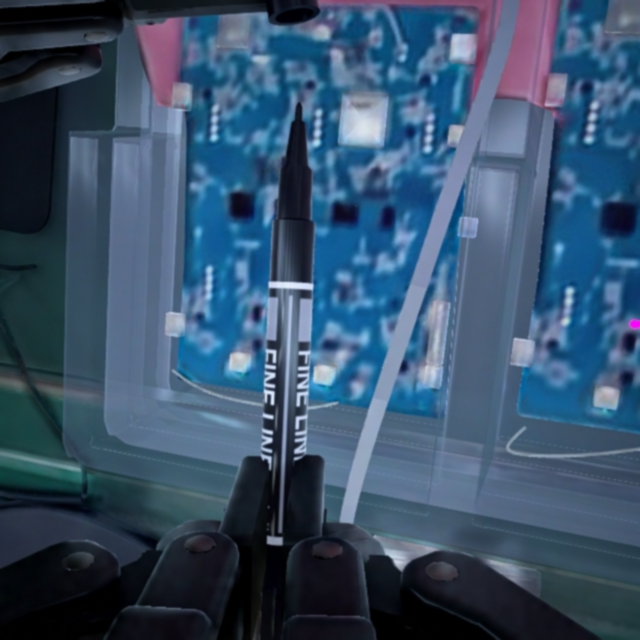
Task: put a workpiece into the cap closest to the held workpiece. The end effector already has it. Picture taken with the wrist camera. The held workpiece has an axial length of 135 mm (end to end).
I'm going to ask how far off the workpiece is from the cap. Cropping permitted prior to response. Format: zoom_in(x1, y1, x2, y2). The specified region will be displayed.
zoom_in(160, 0, 430, 270)
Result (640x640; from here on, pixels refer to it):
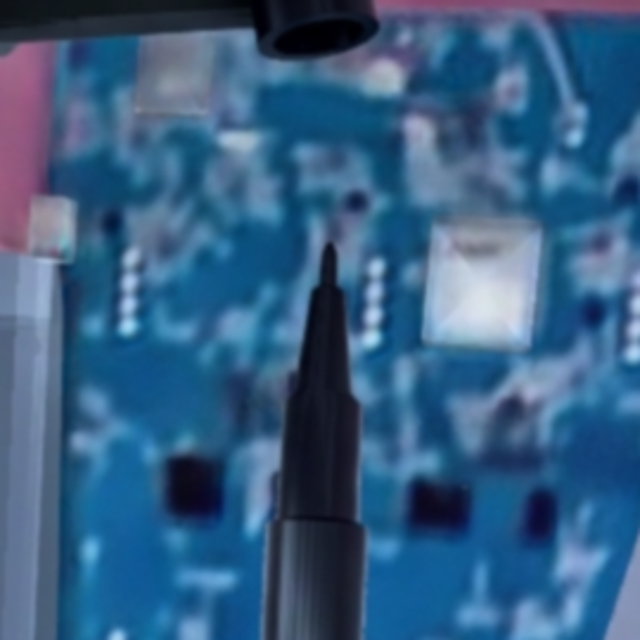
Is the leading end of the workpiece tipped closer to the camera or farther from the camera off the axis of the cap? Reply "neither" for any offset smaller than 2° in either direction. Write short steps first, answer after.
If it were straight, the workpiece would be seen about 77° from end-on
It's seen about 74° from end-on
Its rear end leans 77 - 74 = 3° closer to the camera, so its leading end points farther from the camera
So: farther
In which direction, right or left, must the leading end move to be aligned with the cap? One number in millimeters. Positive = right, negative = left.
1.9
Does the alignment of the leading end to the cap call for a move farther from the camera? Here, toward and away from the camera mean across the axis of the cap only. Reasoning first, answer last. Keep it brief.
Leading end at [330, 243], cap at [318, 36]
Gap along the axis ≈ 15.7 mm
Pushed straight in, it lands at [302, 72]
Its miss has a component of 32.7 px farther from the camera
Scale that way ≈ 3.77 px/mm
Offset = 32.7 / 3.77 = 8.7 mm
So: no
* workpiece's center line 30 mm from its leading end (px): [315, 564]
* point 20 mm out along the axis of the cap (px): [355, 266]
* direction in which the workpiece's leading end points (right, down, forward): [0.05, -1.00, -0.02]
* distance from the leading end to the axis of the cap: 8.9 mm
